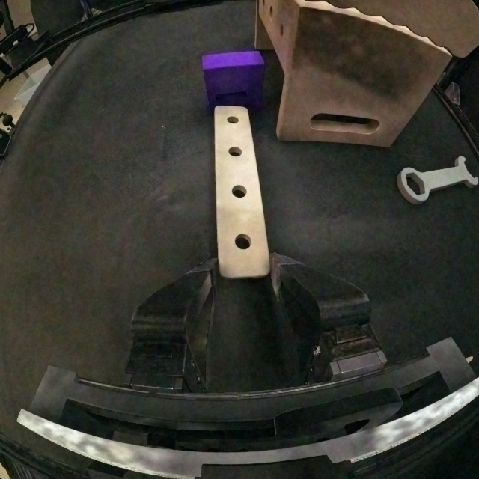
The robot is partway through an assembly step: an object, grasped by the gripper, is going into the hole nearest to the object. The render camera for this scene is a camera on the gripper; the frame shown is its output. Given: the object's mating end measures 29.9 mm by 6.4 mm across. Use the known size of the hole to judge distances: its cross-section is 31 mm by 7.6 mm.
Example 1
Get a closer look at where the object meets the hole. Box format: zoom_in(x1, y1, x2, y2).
zoom_in(140, 60, 320, 240)
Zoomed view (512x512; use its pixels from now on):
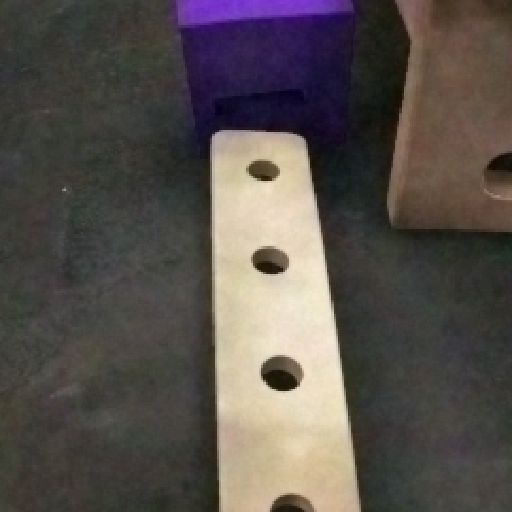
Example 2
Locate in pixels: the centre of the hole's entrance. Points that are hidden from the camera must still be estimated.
(259, 101)
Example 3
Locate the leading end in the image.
(257, 136)
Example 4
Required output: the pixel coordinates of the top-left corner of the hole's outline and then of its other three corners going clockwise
(212, 98), (306, 89), (305, 106), (214, 115)
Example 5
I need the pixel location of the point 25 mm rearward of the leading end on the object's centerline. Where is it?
(261, 185)
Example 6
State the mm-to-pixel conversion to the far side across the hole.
2.3
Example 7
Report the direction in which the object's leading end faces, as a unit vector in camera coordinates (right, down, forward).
[-0.07, -0.93, 0.35]
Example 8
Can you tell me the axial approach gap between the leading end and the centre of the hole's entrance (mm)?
15 mm
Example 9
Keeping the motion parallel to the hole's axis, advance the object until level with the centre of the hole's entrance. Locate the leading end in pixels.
(251, 109)
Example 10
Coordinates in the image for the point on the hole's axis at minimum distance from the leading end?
(265, 128)
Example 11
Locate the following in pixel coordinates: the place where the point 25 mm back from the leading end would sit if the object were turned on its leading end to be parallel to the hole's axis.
(266, 188)
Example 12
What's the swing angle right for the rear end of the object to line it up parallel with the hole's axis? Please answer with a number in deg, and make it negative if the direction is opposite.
3
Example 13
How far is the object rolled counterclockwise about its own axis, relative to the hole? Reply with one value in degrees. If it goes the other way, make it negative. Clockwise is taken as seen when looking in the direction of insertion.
-8
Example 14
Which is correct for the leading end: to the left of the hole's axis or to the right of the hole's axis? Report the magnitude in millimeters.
left, 3 mm
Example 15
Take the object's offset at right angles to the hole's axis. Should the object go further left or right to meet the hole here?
right
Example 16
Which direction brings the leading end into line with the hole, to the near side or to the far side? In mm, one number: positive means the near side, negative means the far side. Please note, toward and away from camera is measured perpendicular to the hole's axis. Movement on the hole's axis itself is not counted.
3
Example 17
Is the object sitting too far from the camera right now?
Yes
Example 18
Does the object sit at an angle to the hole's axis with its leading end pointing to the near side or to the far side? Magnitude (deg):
far side, 3°
